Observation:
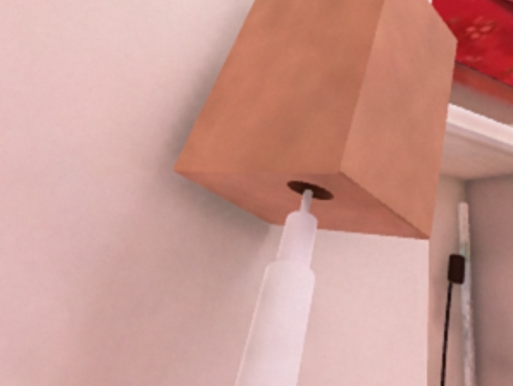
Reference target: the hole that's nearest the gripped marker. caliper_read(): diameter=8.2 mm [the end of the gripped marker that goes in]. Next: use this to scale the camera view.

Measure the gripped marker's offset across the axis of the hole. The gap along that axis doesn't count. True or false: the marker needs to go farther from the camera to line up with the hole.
True
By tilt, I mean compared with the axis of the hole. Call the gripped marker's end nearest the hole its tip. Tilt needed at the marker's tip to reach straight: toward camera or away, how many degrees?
Toward, 20°
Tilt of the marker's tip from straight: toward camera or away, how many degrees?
Away, 20°
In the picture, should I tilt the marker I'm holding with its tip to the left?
No
